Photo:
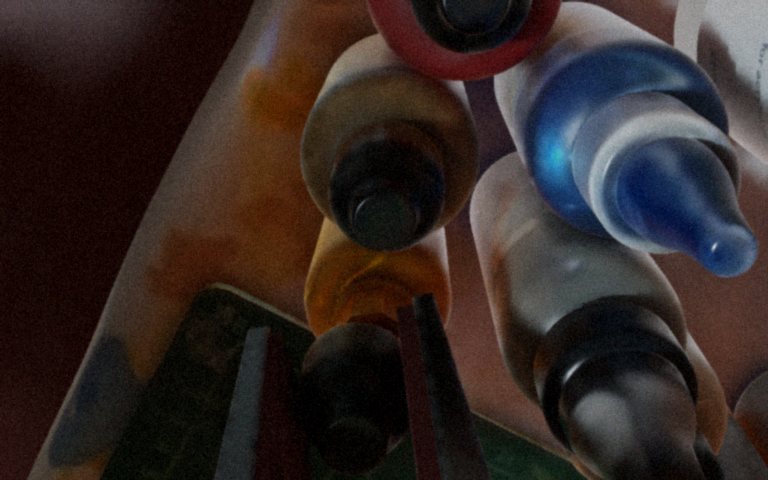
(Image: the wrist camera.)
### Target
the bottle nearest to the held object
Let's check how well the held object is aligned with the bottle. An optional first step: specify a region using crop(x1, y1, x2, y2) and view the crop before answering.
crop(270, 240, 500, 470)
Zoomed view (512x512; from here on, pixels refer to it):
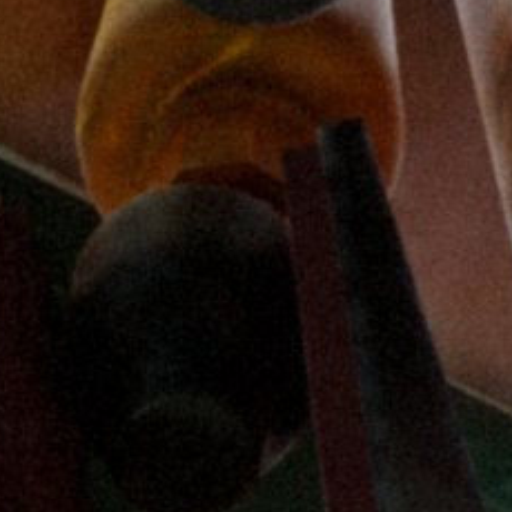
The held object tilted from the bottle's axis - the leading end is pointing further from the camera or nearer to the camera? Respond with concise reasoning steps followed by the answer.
If it were straight, the held object would be seen about 29° from end-on
It's seen about 26° from end-on
Its back end leans 29 - 26 = 3° nearer to the camera, so its leading end points further from the camera
So: Further
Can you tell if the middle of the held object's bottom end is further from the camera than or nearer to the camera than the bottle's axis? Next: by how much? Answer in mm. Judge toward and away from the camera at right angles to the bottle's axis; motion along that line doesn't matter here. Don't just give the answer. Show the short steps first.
Leading end at (195, 295), bottle at (230, 240)
Gap along the axis ≈ 11.4 mm
Pushed straight on, it lands at (203, 229)
Its miss has a component of 8.1 px nearer to the camera
Scale that way ≈ 10.73 px/mm
Offset = 8.1 / 10.73 = 0.8 mm
So: Nearer, 0.8 mm
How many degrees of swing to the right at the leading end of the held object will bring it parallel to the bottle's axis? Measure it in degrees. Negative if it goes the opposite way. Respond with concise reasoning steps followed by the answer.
Leading end at (195, 295)
20 mm back along its center line: (190, 424)
If it were straight, that would be at (178, 435)
The difference has a component of 11.2 px to the right
At about 14.51 px/mm, that's 11.2 / 14.51 = 0.8 mm
Its back end leans asin(0.8 / 20) = 2° that way, so its leading end points to the left
So: 2
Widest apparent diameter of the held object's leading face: 247 px
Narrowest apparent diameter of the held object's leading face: 222 px
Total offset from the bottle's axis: 2.4 mm
